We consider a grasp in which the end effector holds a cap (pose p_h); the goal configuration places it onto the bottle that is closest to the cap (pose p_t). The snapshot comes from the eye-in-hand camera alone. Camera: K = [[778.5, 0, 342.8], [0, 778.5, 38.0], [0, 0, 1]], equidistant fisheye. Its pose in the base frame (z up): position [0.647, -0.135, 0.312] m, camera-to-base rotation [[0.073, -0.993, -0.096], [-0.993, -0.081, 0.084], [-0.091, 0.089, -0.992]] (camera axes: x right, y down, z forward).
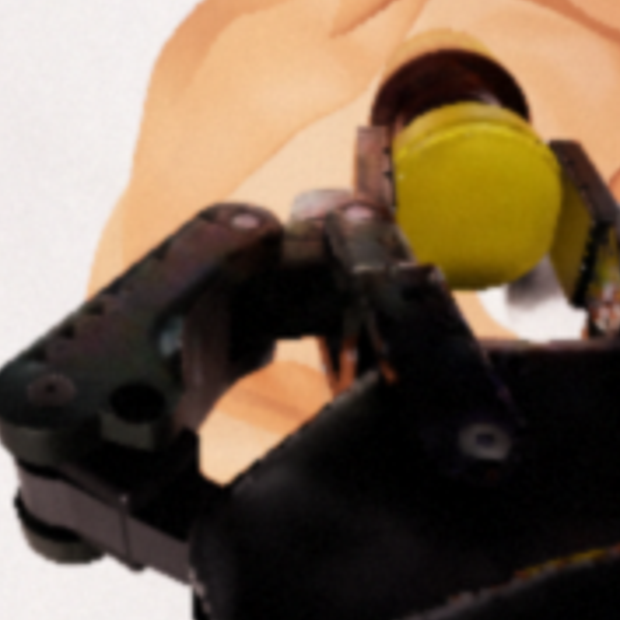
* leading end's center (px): (465, 187)
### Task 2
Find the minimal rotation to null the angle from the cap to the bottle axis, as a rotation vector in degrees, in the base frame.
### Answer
[-5, 10, 0]
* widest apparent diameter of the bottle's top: 118 px
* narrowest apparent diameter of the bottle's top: 113 px
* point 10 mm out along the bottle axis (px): (456, 160)
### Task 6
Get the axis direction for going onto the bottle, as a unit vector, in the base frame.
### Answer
[0.00, 0.00, -1.00]
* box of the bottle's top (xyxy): [396, 93, 512, 207]
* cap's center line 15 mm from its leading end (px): (475, 218)
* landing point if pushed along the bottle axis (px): (457, 150)
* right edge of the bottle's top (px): (514, 151)
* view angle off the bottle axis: 14°
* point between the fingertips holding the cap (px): (463, 173)
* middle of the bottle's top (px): (454, 151)
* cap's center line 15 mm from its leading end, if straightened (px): (470, 207)
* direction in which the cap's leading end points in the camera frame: [0.01, -0.26, 0.97]
